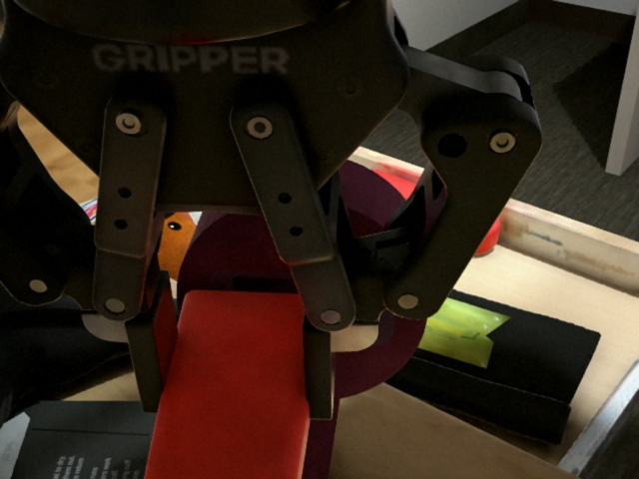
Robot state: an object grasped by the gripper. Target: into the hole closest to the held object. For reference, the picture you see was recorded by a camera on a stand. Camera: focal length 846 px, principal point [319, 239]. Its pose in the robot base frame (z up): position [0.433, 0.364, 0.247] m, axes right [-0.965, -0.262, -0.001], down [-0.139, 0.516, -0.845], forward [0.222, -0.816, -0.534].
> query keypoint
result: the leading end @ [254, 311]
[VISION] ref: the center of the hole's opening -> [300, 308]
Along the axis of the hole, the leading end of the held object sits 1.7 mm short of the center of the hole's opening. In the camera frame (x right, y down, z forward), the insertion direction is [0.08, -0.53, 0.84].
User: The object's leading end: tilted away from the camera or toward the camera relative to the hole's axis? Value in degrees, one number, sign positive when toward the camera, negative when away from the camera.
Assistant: 7
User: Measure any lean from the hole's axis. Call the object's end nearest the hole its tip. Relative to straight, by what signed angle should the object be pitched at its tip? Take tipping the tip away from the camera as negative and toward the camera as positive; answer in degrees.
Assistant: -7°
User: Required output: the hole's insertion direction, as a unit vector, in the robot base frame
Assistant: [0.18, -0.98, 0.00]
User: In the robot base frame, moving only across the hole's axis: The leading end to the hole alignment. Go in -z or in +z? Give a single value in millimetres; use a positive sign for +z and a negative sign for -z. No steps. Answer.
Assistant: 0.6
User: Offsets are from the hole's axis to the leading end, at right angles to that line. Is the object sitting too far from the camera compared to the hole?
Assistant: Yes
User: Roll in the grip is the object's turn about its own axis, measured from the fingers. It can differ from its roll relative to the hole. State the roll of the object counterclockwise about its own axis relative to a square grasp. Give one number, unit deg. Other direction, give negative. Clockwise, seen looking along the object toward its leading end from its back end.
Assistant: 0
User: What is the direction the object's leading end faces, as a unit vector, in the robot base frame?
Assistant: [0.19, -0.97, 0.12]
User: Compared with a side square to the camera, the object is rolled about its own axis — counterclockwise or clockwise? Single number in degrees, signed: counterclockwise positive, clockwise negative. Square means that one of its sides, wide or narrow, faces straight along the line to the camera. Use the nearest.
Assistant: 11
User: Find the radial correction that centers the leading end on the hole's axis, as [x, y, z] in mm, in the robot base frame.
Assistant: [-14.2, -2.6, 0.6]
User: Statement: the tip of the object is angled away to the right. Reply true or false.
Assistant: false
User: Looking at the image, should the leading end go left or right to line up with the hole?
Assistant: right
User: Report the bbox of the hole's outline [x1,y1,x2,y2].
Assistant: [224, 277, 378, 339]
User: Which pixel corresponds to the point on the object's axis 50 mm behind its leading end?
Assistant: [228, 442]
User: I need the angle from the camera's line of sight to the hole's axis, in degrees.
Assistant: 37 degrees
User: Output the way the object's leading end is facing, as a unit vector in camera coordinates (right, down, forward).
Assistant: [0.07, -0.63, 0.77]
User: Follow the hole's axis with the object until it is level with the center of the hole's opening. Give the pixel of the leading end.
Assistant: [254, 308]
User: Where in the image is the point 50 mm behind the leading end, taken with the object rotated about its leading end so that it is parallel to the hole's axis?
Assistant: [225, 427]
